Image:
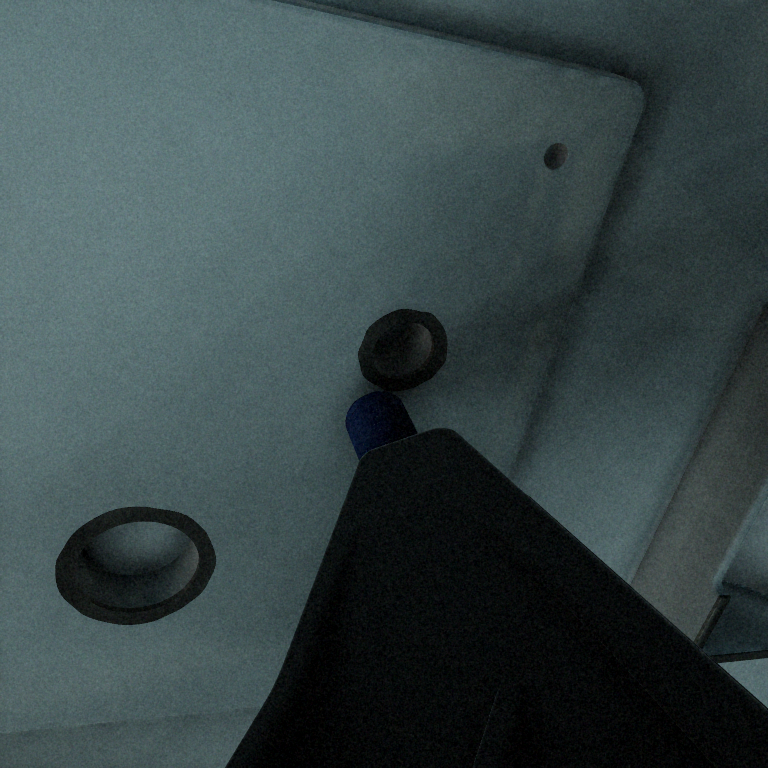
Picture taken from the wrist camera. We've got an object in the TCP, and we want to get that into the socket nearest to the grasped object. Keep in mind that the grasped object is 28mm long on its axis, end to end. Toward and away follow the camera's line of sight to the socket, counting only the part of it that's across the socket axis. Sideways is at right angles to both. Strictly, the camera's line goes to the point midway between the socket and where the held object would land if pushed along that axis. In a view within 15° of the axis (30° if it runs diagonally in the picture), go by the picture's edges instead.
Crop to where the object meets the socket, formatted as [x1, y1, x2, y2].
[240, 270, 460, 490]
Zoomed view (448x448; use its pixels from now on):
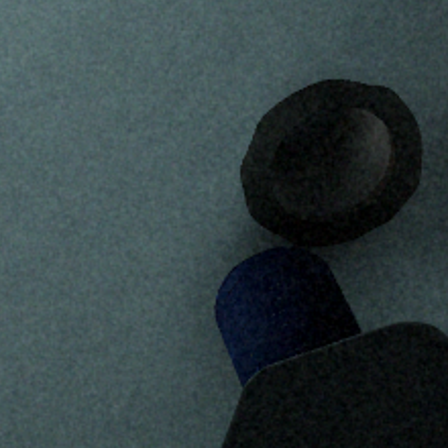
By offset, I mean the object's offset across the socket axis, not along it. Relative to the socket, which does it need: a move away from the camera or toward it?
toward
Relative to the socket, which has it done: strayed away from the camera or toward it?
away
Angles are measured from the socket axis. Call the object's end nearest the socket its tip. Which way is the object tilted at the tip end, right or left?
Right
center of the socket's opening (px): [333, 165]
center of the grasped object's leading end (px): [273, 295]
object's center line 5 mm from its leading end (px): [292, 338]
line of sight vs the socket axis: 34.5 degrees
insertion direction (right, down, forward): [-0.30, -0.50, 0.81]
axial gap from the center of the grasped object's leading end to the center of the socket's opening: 5 mm
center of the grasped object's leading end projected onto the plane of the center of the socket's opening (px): [251, 255]
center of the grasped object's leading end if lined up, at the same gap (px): [358, 203]
